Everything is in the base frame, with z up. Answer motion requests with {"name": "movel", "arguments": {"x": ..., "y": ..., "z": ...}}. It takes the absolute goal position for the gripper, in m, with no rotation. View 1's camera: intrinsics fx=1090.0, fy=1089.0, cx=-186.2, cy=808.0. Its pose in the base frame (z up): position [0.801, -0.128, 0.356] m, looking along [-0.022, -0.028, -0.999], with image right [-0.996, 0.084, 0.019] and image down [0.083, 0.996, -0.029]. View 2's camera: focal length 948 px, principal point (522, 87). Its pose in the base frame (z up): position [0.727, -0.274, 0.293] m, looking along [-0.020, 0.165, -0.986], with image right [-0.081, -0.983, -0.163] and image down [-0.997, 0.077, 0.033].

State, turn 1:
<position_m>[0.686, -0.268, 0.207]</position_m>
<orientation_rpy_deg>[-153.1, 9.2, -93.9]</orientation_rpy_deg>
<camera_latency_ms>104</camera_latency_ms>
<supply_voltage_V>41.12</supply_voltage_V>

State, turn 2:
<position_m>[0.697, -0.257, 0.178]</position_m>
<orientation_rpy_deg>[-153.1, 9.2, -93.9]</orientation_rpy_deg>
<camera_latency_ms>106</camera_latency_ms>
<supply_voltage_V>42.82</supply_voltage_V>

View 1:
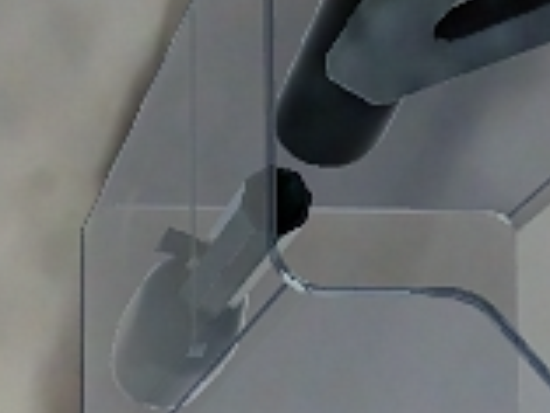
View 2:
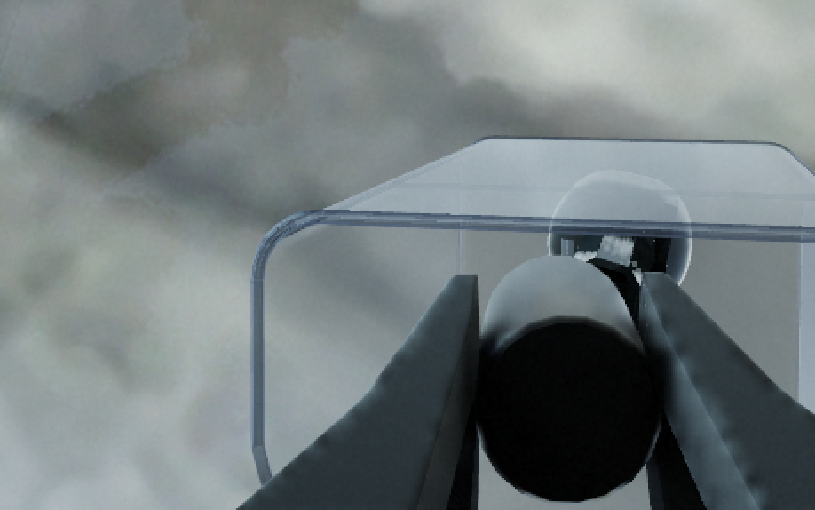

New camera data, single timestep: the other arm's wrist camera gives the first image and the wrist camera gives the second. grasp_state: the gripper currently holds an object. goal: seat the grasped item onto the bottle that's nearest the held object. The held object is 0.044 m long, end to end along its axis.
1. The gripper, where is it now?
[0.697, -0.257, 0.178]
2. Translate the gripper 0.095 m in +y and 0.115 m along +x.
{"name": "movel", "arguments": {"x": 0.812, "y": -0.162, "z": 0.178}}
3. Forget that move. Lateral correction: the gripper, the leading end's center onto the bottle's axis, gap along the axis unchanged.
{"name": "movel", "arguments": {"x": 0.692, "y": -0.261, "z": 0.178}}
